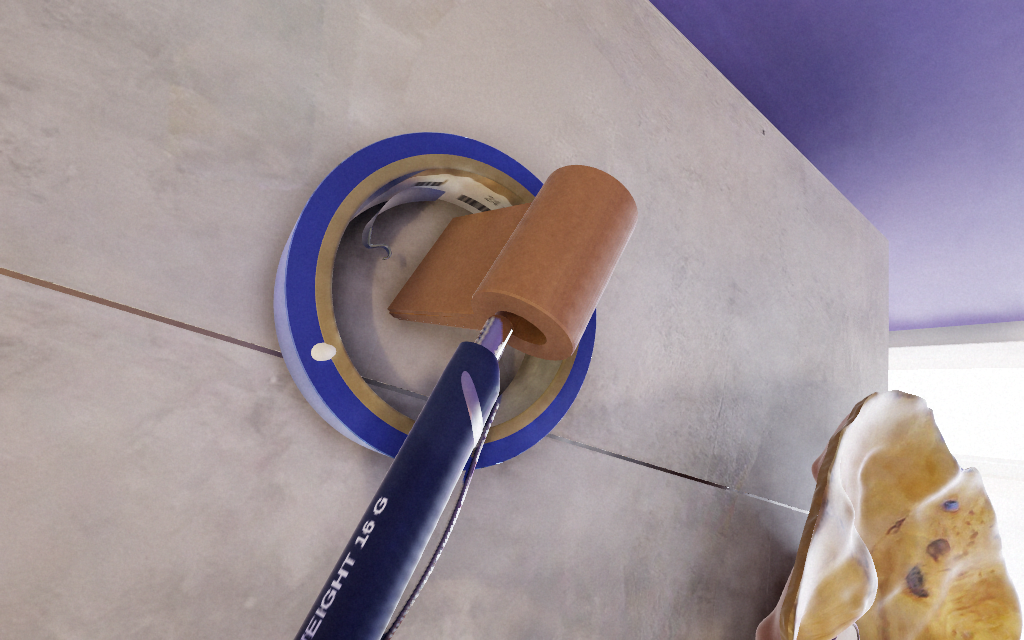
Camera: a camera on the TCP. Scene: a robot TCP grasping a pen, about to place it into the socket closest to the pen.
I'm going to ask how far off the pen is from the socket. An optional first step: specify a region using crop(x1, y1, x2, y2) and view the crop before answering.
crop(420, 210, 660, 450)
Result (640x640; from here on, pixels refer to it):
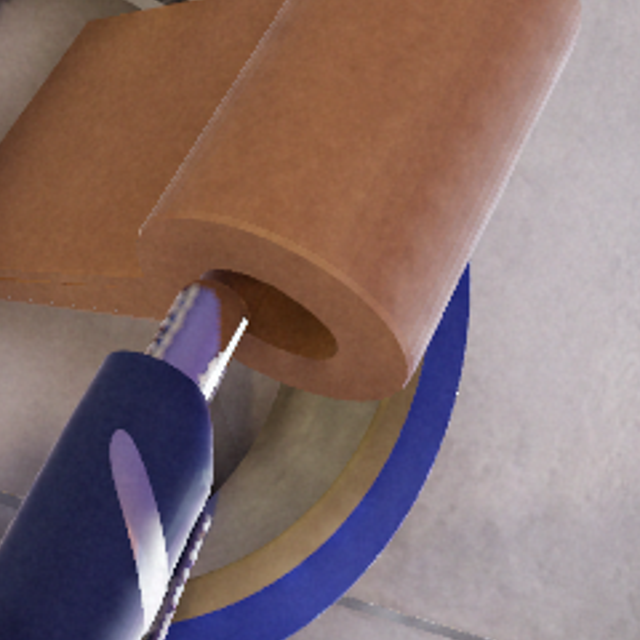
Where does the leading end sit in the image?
[220, 295]
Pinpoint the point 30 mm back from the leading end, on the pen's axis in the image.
[48, 623]
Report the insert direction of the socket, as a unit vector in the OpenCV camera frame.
[0.46, -0.79, 0.41]
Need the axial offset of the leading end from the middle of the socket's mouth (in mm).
2.0 mm
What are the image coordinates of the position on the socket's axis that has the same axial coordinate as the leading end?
[257, 334]
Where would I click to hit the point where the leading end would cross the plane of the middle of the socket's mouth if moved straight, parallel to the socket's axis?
[231, 276]
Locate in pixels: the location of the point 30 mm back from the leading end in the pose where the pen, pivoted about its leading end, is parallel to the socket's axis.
[28, 623]
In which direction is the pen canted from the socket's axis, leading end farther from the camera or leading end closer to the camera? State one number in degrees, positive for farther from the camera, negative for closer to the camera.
7.2
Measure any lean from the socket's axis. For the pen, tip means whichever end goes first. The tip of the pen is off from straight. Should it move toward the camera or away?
toward
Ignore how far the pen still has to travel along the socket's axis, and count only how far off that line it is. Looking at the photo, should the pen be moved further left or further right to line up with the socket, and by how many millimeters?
Further right, 4.3 mm
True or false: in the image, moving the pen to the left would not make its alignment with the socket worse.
False
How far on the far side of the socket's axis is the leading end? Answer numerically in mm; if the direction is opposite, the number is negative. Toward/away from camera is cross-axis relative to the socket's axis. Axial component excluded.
-3.2
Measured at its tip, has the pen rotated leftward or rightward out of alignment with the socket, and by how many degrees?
Leftward, 2.5°
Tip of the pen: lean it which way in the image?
Right
